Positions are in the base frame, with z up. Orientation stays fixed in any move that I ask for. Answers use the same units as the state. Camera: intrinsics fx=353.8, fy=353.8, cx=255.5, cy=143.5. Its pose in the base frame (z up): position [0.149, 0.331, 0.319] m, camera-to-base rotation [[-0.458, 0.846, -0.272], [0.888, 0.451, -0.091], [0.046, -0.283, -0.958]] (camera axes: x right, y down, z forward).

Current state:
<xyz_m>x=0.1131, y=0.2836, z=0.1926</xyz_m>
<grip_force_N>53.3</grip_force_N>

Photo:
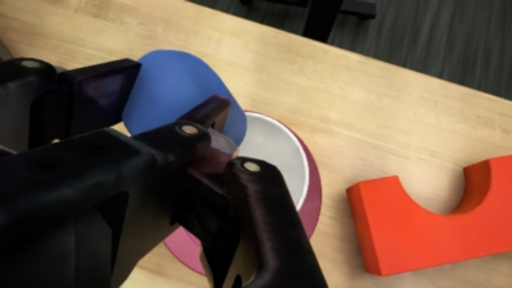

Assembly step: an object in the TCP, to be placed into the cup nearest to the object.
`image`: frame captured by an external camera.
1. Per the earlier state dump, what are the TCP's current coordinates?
x=0.1131, y=0.2836, z=0.1926

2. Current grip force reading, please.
53.3 N
